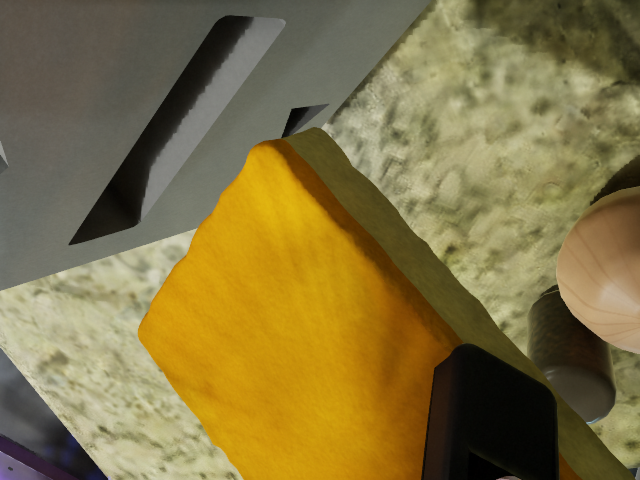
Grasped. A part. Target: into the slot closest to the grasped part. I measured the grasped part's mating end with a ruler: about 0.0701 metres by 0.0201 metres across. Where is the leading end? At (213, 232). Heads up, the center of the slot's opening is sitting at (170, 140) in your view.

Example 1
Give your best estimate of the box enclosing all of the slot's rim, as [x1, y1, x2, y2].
[66, 15, 290, 247]

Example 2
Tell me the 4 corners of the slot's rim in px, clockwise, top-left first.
(218, 15), (290, 18), (137, 226), (66, 247)

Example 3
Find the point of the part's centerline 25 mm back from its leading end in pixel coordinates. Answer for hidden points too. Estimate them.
(283, 318)

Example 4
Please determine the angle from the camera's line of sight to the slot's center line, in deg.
66 deg

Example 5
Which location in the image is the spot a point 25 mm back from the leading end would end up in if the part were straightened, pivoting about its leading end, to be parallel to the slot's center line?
(280, 321)

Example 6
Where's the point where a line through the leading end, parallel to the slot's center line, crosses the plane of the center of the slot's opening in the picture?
(156, 157)

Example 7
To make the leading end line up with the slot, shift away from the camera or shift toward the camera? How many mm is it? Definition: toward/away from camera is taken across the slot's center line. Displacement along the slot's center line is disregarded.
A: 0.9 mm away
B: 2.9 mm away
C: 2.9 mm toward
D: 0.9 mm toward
C

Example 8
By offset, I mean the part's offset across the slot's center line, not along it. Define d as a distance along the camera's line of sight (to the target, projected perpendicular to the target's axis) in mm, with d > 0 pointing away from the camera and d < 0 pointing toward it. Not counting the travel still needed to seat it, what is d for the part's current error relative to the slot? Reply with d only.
2.9

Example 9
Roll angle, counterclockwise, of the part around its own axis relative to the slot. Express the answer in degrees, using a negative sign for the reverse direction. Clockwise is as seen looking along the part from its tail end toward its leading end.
5

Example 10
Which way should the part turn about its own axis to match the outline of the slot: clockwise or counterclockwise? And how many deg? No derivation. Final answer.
clockwise, 5 deg

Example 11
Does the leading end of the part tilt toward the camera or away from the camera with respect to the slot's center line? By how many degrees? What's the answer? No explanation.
away, 1 deg

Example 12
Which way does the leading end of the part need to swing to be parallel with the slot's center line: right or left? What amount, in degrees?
right, 2 deg

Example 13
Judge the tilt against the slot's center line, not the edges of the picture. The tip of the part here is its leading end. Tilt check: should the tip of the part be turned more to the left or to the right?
right
